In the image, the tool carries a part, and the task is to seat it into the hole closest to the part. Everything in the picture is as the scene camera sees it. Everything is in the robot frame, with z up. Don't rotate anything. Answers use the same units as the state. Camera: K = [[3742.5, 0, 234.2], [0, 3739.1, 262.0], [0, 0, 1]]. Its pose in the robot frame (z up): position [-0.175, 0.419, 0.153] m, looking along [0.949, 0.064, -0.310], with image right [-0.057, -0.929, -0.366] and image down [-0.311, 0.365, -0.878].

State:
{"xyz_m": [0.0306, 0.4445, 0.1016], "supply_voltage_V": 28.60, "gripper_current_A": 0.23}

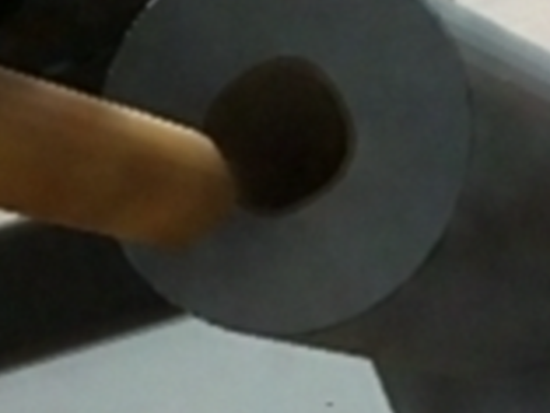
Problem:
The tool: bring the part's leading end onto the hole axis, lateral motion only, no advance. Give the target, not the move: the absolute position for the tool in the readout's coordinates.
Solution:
[0.0315, 0.4404, 0.1051]

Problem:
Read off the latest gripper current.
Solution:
0.23 A
